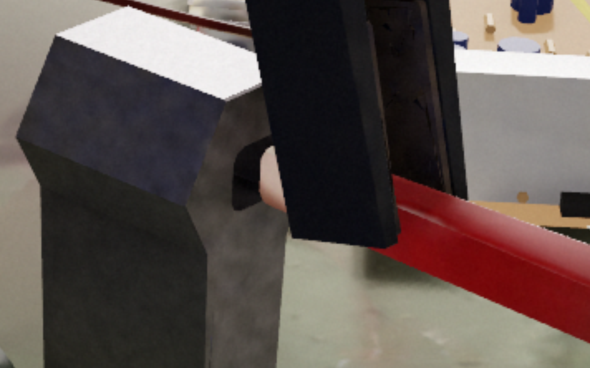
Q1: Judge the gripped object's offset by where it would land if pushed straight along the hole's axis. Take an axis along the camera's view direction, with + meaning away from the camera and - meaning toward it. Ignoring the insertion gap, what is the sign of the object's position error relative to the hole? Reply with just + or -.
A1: +
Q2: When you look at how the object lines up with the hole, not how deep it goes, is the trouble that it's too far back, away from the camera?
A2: Yes
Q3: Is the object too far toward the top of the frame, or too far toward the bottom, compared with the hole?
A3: Too far toward the top
